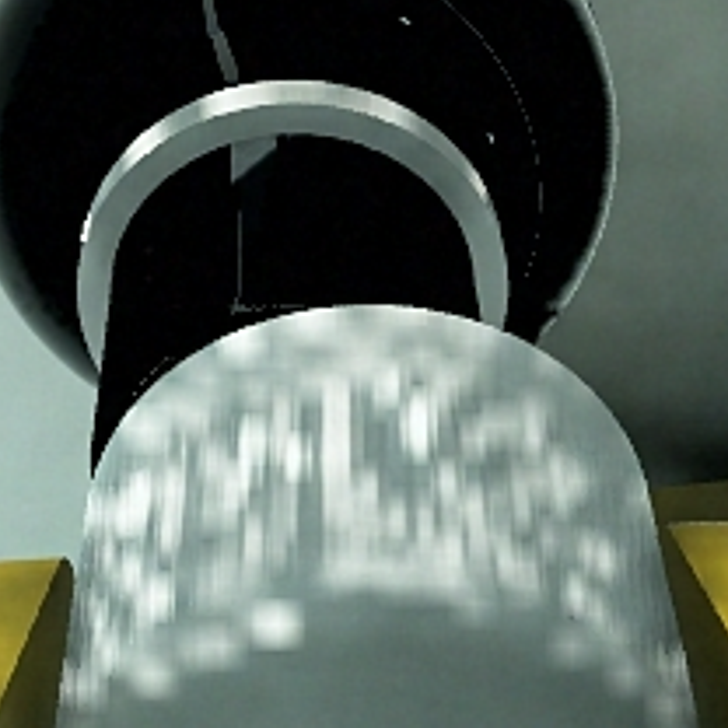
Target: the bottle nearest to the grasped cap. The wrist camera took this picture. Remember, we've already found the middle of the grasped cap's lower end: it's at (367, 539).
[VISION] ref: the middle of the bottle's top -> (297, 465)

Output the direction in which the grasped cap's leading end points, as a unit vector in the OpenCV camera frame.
[0.01, -0.44, 0.90]
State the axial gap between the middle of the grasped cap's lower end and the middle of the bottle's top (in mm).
14
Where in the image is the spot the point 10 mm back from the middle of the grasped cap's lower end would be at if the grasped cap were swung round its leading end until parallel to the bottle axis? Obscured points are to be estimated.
(378, 683)
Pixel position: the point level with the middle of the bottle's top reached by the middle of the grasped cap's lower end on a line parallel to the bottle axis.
(355, 374)
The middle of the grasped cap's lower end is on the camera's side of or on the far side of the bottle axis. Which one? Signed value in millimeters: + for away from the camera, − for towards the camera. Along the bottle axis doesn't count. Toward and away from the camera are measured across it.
-6
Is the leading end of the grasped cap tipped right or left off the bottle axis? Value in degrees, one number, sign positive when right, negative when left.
1
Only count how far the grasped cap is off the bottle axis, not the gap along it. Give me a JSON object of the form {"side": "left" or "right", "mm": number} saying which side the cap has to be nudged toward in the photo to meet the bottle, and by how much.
{"side": "left", "mm": 3}
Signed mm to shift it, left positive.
3 mm
